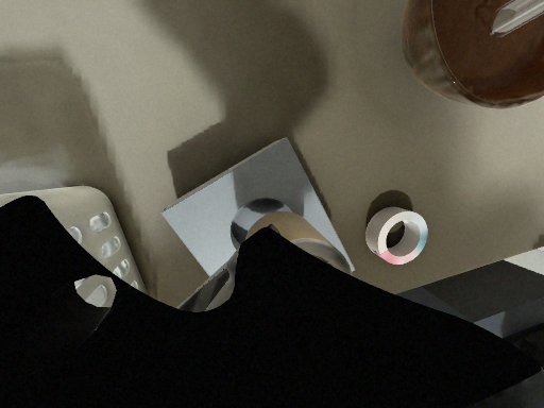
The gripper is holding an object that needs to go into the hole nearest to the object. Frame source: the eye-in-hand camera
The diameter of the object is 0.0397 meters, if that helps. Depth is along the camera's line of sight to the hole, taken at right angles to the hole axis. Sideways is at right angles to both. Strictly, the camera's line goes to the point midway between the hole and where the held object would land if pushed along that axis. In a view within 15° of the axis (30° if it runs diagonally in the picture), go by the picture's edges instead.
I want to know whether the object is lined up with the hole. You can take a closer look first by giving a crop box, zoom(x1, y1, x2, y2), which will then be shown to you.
zoom(200, 160, 350, 310)
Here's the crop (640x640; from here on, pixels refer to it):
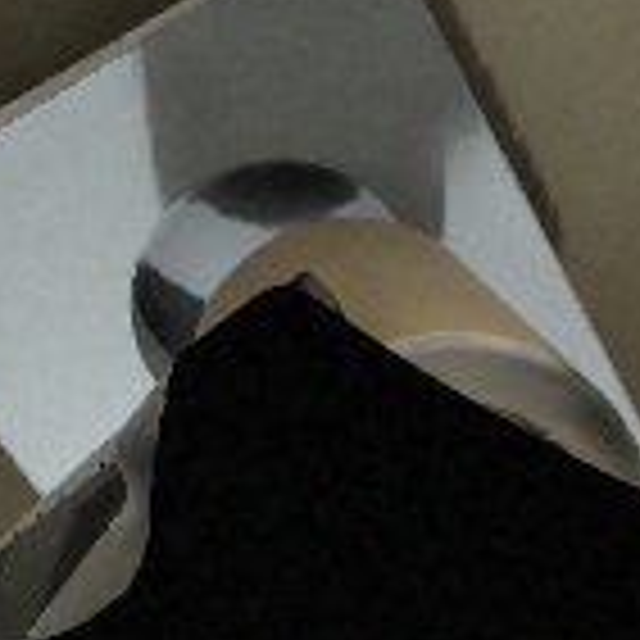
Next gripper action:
Shift the object 4 mm left and 6 mm to the near side. Then push it straight in.
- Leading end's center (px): x=347, y=369
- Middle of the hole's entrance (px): x=277, y=302
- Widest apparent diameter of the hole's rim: 290 px
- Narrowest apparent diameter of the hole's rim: 270 px
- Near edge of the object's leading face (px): x=280, y=234
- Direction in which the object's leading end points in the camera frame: [-0.15, -0.21, 0.97]
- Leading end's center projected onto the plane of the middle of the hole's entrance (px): x=320, y=321
